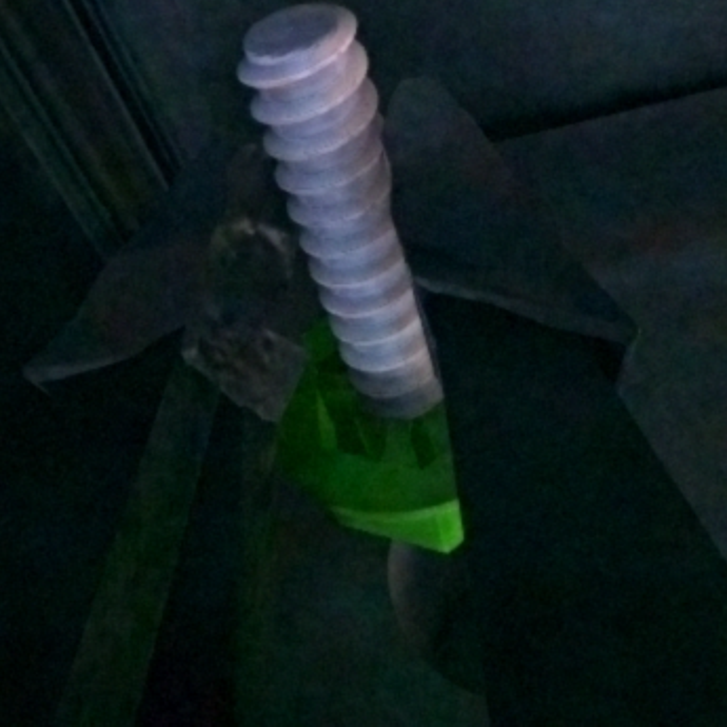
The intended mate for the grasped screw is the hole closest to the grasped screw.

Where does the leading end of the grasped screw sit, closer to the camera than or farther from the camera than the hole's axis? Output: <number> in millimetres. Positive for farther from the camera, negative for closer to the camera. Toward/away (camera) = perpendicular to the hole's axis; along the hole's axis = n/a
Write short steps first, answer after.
Leading end at [429, 455], hole at [516, 561]
Gap along the axis ≈ 26.3 mm
Pushed straight in, it lands at [461, 559]
Its miss has a component of 15.5 px farther from the camera
Scale that way ≈ 7.27 px/mm
Offset = 15.5 / 7.27 = 2.1 mm
=> 2.1
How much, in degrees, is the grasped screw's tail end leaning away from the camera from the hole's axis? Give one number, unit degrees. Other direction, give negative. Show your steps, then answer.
If it were straight, the grasped screw would be seen about 32° from end-on
It's seen about 39° from end-on
Its tail end leans 39 - 32 = 7° farther from the camera, so its leading end points closer to the camera
=> 7
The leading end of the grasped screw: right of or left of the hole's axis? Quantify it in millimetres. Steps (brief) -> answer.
Leading end at [429, 455], hole at [516, 561]
Gap along the axis ≈ 26.3 mm
Pushed straight in, it lands at [461, 559]
Its miss has a component of 51.7 px left
Scale that way ≈ 7.38 px/mm
Offset = 51.7 / 7.38 = 7.0 mm
=> 7.0 mm left
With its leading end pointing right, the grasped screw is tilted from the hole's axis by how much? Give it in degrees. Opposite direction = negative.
1
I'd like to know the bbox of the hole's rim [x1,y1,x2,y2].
[388, 444, 652, 703]
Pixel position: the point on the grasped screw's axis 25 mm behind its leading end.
[380, 306]
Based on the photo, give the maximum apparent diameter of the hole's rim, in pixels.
266
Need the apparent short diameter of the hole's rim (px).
256
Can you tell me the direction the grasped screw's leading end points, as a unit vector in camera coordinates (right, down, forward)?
[0.26, 0.81, 0.52]
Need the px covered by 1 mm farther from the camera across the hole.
7.4
